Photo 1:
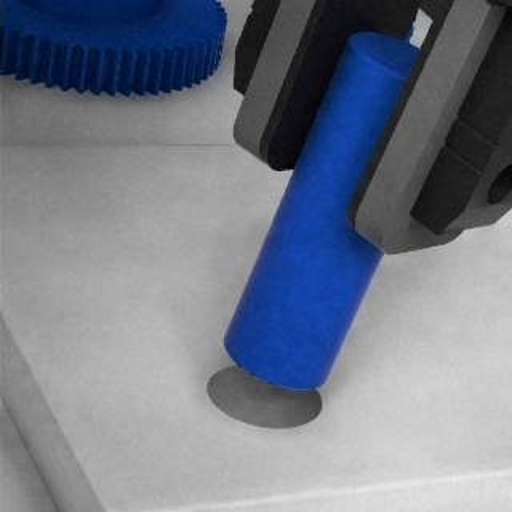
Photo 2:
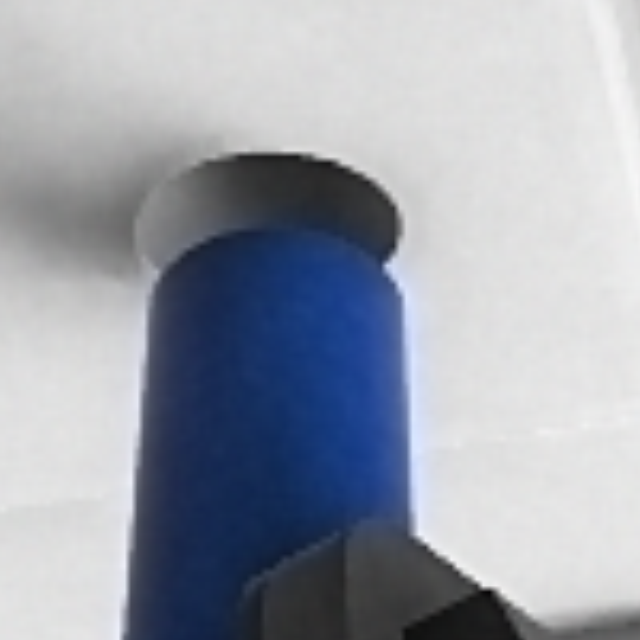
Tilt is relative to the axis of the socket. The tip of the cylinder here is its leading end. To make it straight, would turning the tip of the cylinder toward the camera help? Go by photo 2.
Yes
